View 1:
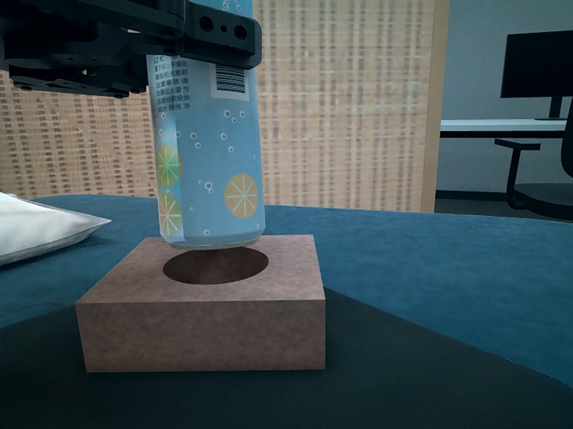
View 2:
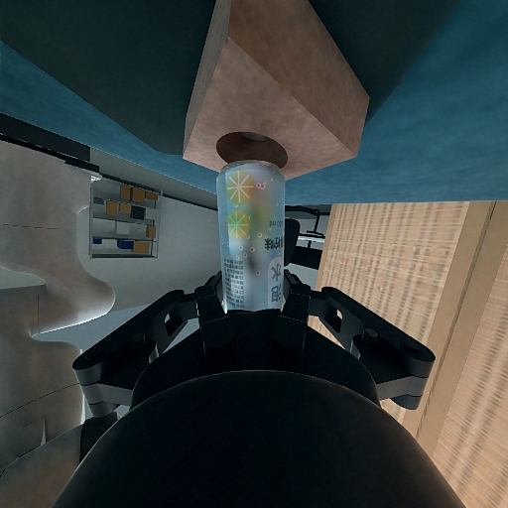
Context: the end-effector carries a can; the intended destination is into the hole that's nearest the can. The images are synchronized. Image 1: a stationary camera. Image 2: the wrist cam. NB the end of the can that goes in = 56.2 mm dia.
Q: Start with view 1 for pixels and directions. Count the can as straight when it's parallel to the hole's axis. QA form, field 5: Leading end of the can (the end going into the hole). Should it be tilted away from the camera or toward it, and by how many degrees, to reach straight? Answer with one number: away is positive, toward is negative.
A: 10°

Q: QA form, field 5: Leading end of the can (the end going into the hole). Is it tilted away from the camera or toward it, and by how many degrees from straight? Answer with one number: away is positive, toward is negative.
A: -10°

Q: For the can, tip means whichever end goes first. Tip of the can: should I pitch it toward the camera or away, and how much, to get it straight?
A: Away, 10°
